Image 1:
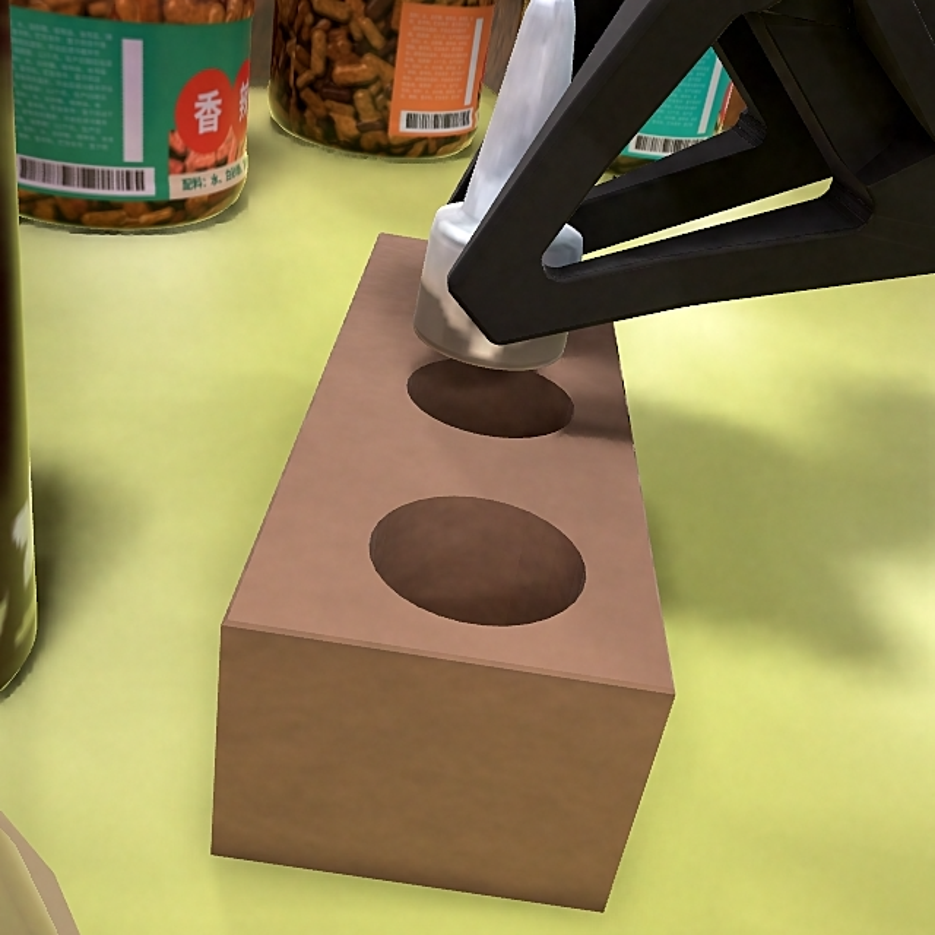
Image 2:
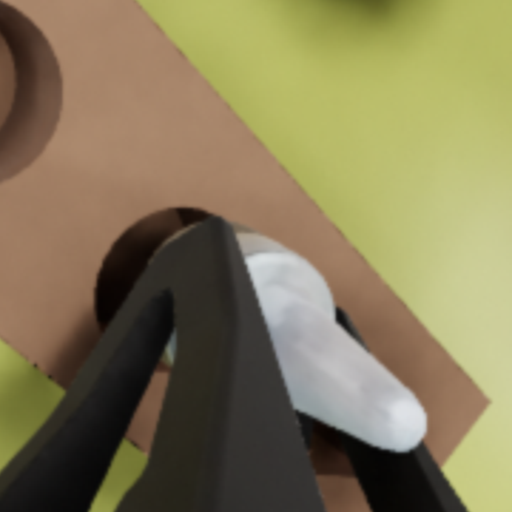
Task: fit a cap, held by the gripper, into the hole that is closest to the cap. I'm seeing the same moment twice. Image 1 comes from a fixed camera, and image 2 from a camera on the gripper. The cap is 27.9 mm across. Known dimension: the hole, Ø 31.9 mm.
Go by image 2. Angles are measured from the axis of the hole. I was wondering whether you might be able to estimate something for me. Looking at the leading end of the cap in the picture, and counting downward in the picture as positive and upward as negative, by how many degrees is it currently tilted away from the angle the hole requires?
-2°
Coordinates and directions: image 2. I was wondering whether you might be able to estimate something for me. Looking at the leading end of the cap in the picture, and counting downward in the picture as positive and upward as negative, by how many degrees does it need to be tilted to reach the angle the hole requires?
+2°
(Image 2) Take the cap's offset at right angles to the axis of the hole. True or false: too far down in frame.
False
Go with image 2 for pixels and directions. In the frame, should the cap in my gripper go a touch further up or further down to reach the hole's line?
down
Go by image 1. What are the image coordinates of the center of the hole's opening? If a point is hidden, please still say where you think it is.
(491, 395)
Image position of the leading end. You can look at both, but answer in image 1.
(488, 338)
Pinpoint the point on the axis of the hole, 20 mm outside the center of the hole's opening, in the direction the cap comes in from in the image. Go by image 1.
(509, 296)
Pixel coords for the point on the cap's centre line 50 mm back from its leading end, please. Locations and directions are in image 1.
(544, 51)
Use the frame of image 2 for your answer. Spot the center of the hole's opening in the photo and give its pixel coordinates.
(176, 290)
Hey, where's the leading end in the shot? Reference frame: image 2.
(209, 295)
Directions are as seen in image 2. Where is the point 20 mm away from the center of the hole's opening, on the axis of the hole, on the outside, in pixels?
(223, 321)
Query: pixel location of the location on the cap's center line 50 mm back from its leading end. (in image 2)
(369, 405)
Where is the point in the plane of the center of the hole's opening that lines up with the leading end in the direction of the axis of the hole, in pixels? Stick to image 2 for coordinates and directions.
(183, 279)
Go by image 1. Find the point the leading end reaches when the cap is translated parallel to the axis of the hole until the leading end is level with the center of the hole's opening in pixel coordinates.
(478, 394)
